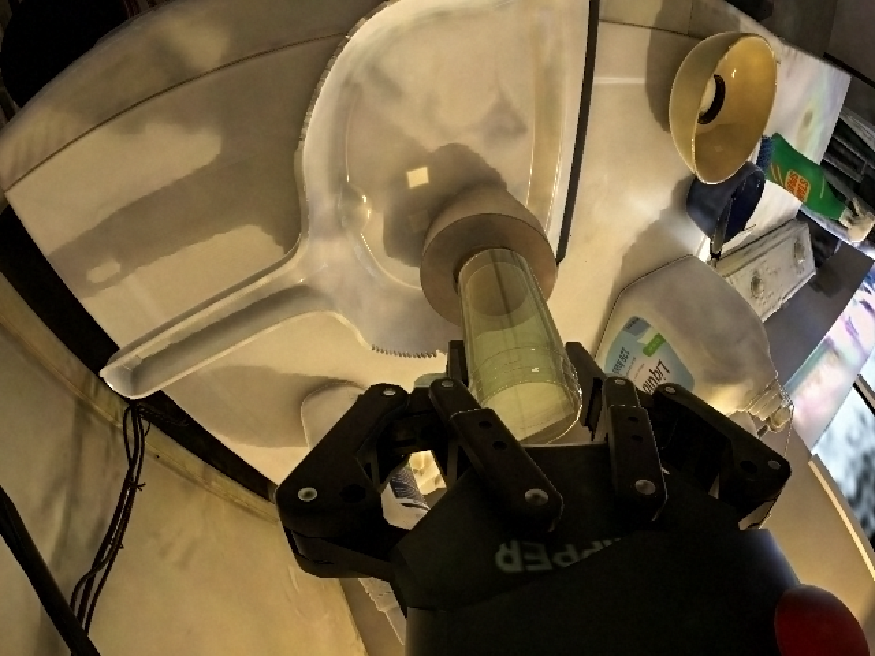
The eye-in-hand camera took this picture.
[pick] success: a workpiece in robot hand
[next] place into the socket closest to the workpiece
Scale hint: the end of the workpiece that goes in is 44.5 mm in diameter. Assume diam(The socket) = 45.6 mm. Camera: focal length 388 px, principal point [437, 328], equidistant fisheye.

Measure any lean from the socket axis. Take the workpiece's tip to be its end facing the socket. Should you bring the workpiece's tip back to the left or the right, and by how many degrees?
The right, 4°
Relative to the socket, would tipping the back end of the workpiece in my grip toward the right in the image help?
No
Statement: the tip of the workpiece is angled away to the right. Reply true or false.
false
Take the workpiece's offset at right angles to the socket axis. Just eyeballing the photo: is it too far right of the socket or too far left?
It's too far right.
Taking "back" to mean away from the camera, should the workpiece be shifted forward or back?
back
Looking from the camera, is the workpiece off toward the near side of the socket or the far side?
Near side
